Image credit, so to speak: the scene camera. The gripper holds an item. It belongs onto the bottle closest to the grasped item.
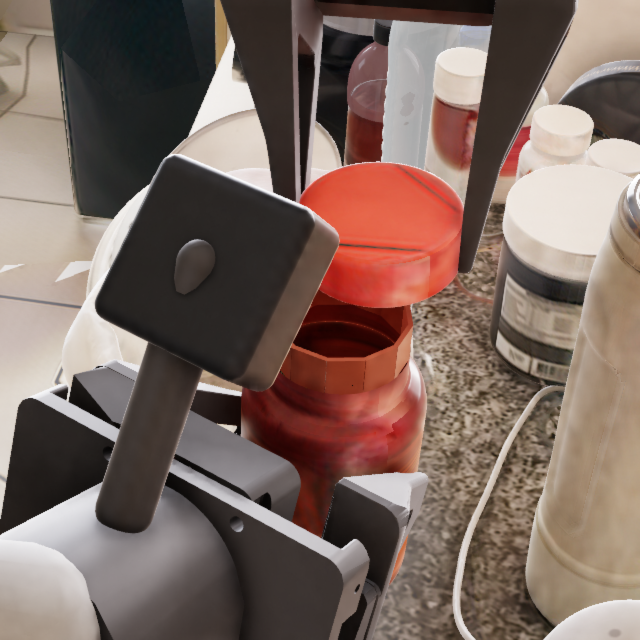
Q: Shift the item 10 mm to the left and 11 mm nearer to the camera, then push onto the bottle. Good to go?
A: Not yet. Swing the item's back end 3 degrees to the right, pivoting on its lower end. Then make that move, and push it straight on.
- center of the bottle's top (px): [340, 312]
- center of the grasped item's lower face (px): [379, 254]
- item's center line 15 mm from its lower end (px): [380, 212]
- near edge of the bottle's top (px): [336, 361]
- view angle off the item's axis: 51 degrees
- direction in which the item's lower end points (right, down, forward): [0.01, 0.74, 0.67]
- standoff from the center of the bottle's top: 13 mm
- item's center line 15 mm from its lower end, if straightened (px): [382, 212]
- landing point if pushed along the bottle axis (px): [376, 291]
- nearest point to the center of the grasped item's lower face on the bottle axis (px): [343, 275]
